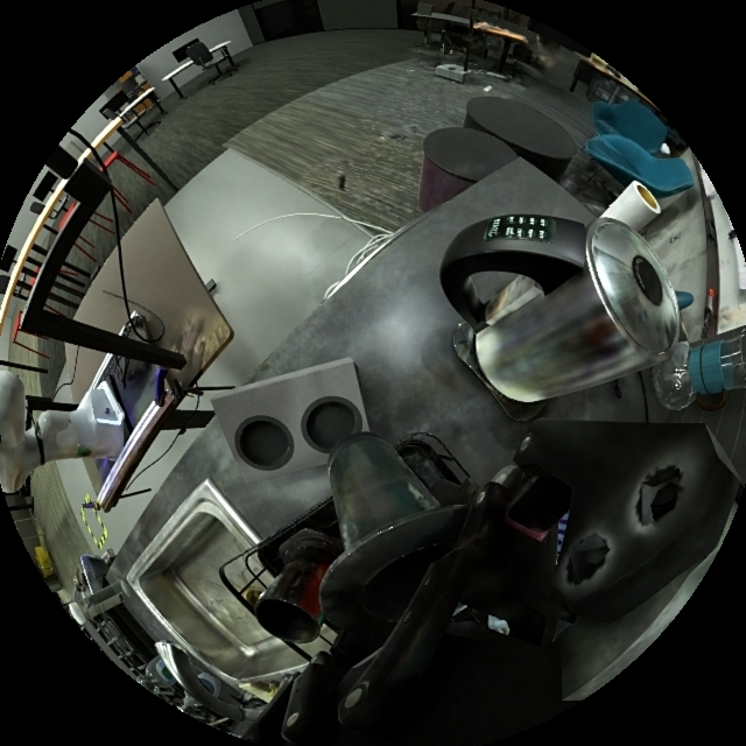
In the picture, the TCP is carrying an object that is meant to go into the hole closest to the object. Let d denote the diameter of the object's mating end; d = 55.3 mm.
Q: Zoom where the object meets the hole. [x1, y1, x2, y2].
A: [180, 310, 500, 630]
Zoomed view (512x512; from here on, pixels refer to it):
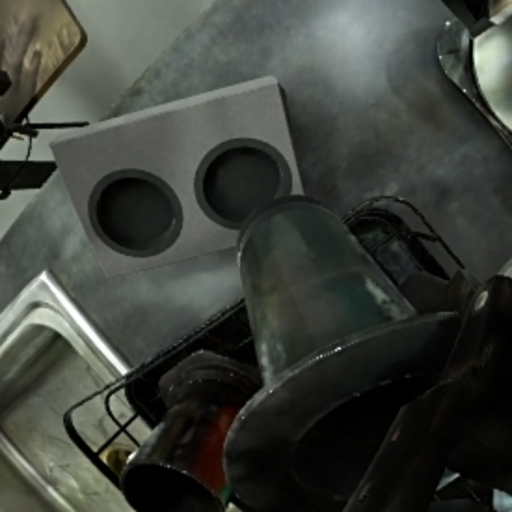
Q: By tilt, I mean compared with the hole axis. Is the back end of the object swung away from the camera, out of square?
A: No
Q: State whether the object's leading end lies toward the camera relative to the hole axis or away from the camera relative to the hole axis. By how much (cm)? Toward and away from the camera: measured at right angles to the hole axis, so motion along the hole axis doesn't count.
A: Toward, 0.08 cm
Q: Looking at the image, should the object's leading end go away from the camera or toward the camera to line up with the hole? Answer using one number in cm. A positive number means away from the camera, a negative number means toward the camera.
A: +0.08
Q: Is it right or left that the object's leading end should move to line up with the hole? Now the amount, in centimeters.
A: Left, 1.43 cm
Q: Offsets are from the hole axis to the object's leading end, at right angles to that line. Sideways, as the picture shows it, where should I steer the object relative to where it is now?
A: Further left
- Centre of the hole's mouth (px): (243, 186)
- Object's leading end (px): (292, 247)
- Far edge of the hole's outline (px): (256, 220)
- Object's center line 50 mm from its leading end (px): (317, 302)
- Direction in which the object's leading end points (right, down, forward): [-0.23, -0.12, 0.97]
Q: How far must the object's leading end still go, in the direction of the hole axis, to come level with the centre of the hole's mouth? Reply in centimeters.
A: Hard to tell from this far: probably 7.50 to 10.50 cm. A closer look would settle it.
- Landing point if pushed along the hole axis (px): (263, 178)
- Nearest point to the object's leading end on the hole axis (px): (264, 258)
